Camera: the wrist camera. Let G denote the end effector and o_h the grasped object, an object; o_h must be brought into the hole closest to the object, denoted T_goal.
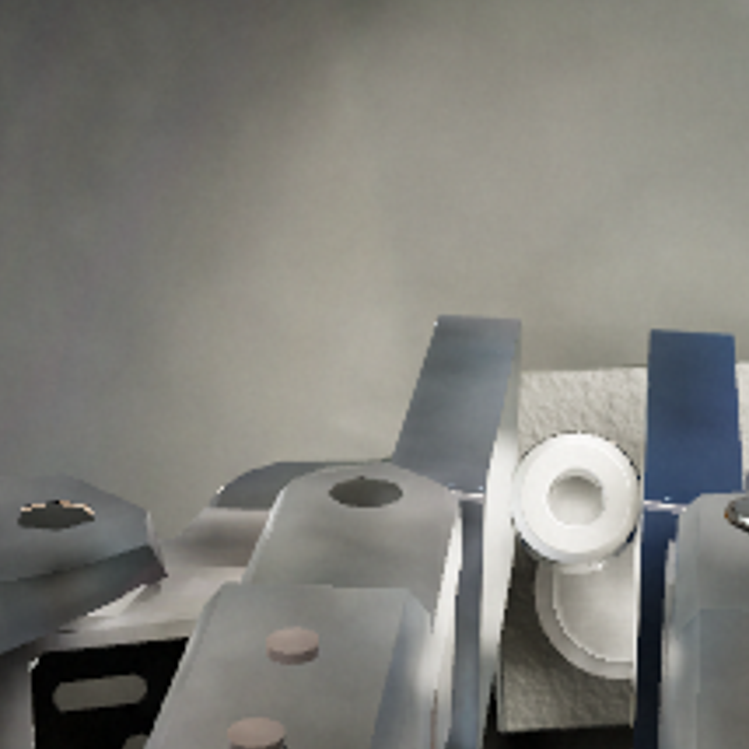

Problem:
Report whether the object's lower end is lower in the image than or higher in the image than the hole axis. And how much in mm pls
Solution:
6.5 mm higher

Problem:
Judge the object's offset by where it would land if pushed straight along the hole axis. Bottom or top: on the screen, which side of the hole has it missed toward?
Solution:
top

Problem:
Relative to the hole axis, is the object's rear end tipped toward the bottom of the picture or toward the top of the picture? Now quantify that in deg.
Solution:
0°

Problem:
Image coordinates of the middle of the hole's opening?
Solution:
[622, 590]

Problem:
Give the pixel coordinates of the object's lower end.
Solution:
[575, 508]

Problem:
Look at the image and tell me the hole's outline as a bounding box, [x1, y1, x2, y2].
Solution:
[552, 519, 692, 661]

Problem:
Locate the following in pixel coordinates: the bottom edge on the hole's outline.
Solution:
[622, 661]

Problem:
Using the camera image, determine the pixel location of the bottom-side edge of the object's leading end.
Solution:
[575, 574]

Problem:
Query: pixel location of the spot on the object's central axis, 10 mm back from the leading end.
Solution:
[575, 498]

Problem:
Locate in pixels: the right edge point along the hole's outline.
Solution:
[692, 590]

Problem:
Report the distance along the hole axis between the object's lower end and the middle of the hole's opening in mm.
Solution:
Hard to tell from nearly end-on: roughly 0 to 15 mm. A look from the side would help.

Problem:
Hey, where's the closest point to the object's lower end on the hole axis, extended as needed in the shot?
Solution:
[631, 585]

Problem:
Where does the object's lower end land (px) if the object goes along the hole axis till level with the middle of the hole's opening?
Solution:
[569, 516]
